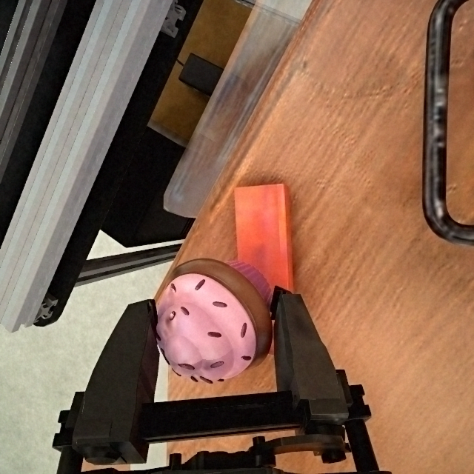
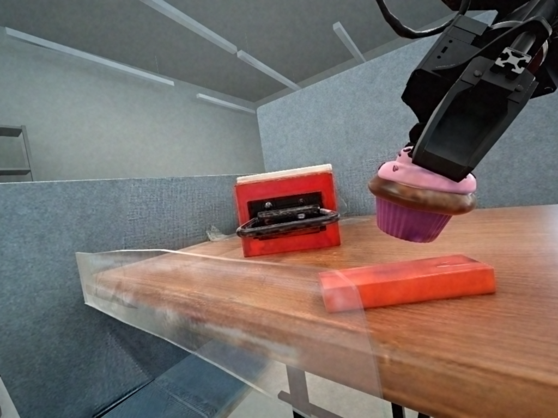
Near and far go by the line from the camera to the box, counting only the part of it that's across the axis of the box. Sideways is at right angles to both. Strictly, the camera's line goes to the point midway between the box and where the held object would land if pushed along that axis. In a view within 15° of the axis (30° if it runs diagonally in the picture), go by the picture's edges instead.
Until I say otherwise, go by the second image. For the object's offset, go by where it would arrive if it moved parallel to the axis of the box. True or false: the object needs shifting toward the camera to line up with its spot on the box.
False

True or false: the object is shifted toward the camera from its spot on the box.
True

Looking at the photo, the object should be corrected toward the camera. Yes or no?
No

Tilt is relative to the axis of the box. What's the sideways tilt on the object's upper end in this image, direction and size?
Right, 19°

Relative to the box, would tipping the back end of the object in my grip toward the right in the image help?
No

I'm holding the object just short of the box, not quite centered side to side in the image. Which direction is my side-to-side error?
Rightward.

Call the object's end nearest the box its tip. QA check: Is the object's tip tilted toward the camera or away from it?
The tip is tilted 8° away from the camera.
